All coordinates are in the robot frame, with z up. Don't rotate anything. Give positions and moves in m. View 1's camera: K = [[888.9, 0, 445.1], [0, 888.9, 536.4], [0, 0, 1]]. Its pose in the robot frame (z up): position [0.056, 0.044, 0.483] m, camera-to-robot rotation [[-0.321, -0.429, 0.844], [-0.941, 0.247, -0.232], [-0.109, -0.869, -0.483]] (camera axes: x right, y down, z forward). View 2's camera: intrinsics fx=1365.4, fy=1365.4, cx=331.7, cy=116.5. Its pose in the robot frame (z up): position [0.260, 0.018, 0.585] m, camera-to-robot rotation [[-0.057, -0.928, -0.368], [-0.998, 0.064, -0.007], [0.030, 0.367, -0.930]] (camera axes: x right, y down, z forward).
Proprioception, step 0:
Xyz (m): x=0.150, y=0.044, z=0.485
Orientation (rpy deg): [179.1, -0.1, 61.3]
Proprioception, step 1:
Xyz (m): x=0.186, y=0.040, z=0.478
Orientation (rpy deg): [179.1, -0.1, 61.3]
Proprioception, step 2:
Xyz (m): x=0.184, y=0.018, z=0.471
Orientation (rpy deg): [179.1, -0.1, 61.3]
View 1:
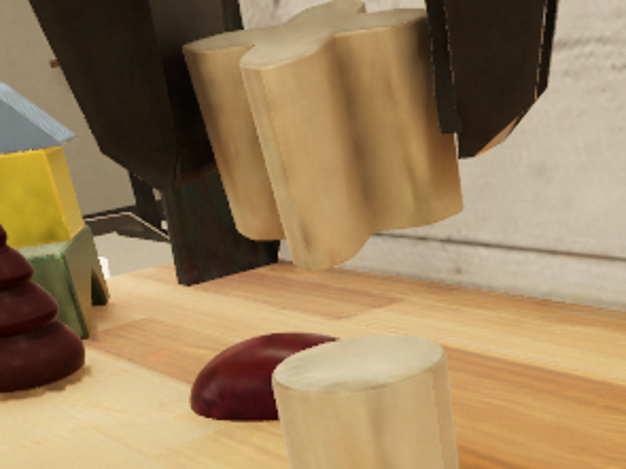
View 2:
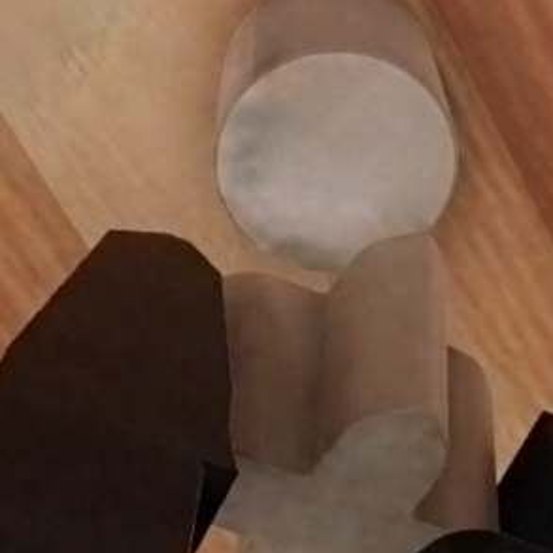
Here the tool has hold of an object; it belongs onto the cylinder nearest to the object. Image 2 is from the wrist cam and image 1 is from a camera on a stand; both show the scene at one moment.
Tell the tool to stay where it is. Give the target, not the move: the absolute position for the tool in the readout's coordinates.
x=0.184, y=0.018, z=0.471
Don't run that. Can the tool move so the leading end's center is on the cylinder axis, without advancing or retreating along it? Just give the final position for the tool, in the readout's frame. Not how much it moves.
x=0.194, y=0.018, z=0.471
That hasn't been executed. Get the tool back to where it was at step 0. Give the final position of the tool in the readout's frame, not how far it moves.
x=0.150, y=0.044, z=0.485
